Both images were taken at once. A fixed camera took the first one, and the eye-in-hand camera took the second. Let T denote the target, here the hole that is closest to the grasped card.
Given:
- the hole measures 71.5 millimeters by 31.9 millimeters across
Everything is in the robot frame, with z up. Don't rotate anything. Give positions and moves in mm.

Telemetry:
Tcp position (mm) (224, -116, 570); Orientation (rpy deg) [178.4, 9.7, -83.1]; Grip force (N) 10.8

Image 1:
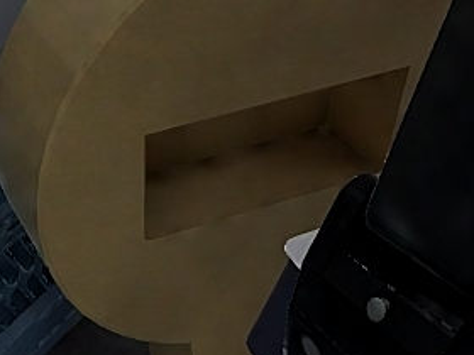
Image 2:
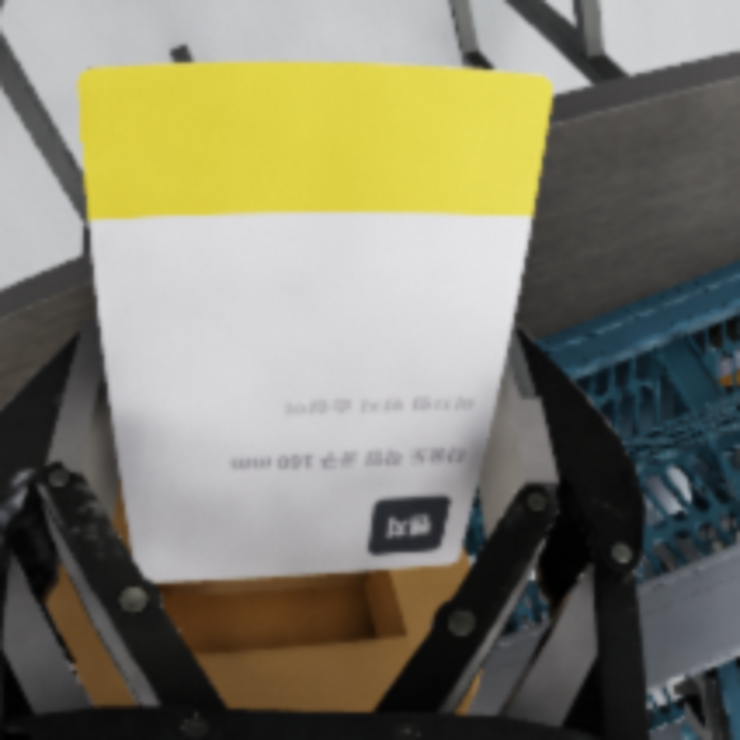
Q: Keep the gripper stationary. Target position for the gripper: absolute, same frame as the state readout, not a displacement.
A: (224, -116, 570)
